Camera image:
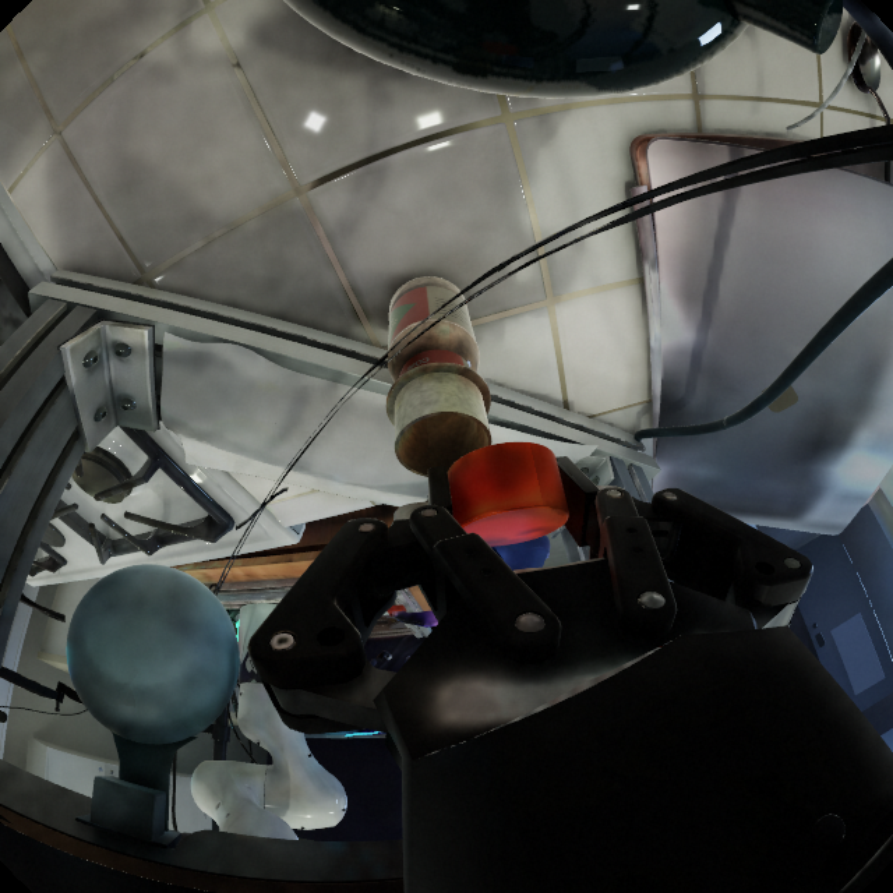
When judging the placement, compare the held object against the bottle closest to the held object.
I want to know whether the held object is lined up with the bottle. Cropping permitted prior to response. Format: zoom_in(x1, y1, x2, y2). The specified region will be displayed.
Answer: zoom_in(360, 310, 660, 610)
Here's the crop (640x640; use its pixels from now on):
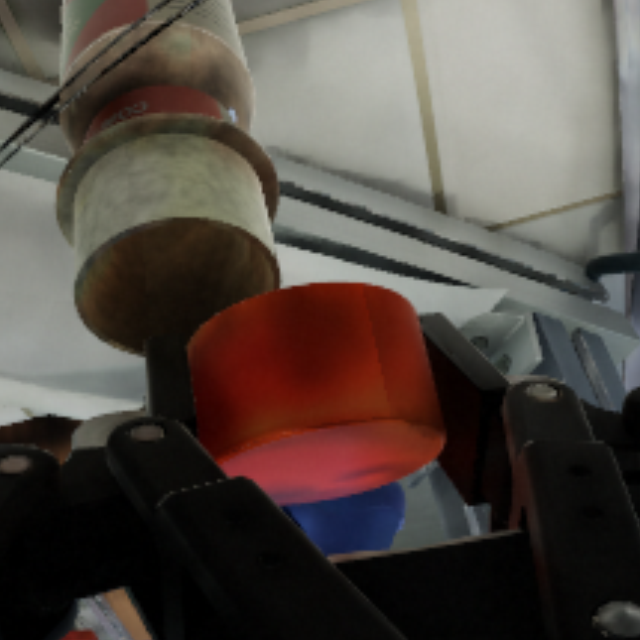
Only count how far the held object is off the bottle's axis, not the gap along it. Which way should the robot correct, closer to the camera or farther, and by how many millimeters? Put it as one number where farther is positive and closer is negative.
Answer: -9 mm
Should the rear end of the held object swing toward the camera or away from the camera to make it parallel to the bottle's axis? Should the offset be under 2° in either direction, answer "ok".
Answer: toward
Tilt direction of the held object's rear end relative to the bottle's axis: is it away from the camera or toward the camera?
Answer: away
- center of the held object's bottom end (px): [302, 340]
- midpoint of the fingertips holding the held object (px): [295, 366]
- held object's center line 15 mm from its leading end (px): [316, 417]
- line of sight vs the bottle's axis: 47.8°
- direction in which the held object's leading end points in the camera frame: [-0.11, -0.86, 0.50]
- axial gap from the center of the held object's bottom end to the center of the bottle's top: 9 mm
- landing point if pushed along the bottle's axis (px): [294, 305]
